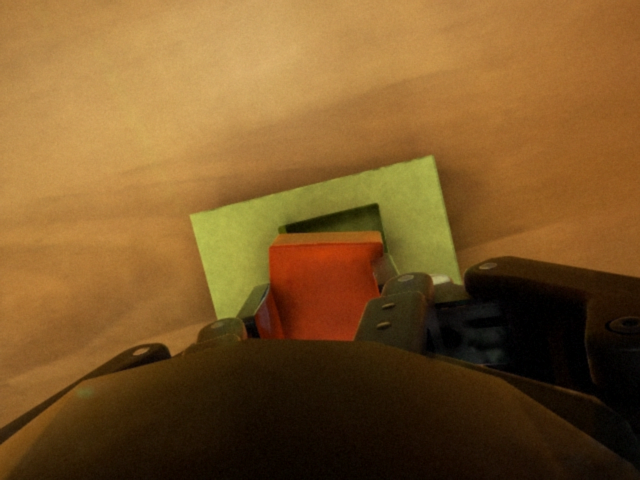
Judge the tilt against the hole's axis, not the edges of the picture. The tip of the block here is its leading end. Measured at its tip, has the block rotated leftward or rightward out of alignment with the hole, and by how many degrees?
Leftward, 2°

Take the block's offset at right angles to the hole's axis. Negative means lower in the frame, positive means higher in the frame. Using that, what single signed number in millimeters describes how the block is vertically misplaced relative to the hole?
-6 mm

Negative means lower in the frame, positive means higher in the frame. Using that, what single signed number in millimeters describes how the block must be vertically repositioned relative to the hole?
+6 mm

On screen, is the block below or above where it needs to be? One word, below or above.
below

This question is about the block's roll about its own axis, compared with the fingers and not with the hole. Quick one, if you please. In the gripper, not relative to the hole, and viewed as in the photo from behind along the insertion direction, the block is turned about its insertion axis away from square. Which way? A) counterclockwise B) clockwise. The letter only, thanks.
B

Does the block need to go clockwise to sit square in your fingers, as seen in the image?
No

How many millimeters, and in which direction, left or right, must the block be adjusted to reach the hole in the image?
3 mm, right

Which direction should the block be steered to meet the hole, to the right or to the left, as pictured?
It should be steered to the right.

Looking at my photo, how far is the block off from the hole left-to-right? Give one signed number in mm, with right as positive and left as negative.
-3 mm

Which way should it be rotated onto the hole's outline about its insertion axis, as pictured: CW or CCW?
CCW

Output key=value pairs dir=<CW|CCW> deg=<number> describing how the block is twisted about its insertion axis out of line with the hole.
dir=CW deg=12

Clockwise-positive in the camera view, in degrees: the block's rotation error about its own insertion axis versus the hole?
12°

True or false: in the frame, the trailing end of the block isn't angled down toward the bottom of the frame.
False

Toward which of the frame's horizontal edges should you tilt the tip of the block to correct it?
Toward the bottom edge

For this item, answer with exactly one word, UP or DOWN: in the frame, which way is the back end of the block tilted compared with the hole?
DOWN
